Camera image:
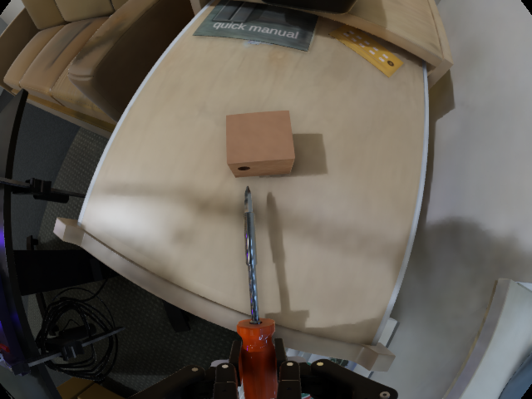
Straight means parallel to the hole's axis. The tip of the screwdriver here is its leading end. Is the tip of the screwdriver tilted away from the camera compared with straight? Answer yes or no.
yes
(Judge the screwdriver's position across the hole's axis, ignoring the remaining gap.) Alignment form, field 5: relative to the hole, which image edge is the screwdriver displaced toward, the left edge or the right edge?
Right edge
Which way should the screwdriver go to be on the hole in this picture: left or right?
left
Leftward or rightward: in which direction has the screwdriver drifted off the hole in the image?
Rightward
